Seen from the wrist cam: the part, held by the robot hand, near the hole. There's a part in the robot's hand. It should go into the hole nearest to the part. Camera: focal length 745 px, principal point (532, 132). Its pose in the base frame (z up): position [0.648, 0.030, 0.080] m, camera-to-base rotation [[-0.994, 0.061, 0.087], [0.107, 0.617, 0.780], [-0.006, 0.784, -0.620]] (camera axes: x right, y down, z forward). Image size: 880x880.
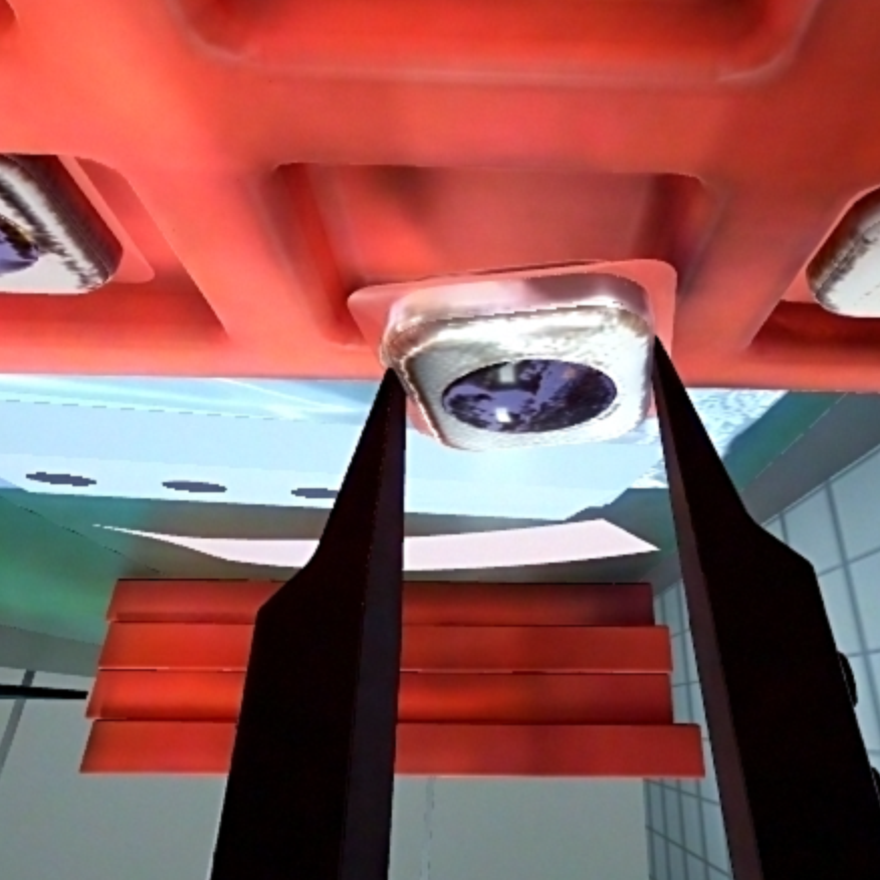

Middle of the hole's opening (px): (490, 280)
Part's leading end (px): (526, 338)
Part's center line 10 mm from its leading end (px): (529, 399)
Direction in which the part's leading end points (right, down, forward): [-0.05, -0.73, 0.68]
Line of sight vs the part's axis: 62 degrees
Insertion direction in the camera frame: [0.01, -0.78, 0.62]
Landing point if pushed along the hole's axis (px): (526, 305)
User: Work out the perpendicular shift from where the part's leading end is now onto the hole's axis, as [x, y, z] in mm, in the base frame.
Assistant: [4.6, -9.4, 0.0]
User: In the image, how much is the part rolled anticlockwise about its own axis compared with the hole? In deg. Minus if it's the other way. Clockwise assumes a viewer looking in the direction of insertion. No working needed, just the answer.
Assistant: 9
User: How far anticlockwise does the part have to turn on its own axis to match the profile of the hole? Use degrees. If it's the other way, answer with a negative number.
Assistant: -9
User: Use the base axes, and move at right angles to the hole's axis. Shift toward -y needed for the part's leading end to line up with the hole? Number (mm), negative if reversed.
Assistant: 9.4
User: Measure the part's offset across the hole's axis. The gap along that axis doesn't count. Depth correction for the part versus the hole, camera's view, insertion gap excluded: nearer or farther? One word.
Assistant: nearer
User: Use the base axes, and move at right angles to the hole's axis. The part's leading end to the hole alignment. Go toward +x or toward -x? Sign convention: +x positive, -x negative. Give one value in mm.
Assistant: 4.6
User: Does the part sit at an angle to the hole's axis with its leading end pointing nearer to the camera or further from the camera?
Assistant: Further
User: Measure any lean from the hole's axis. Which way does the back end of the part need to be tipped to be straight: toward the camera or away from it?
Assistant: The back end needs to be tipped away from the camera.
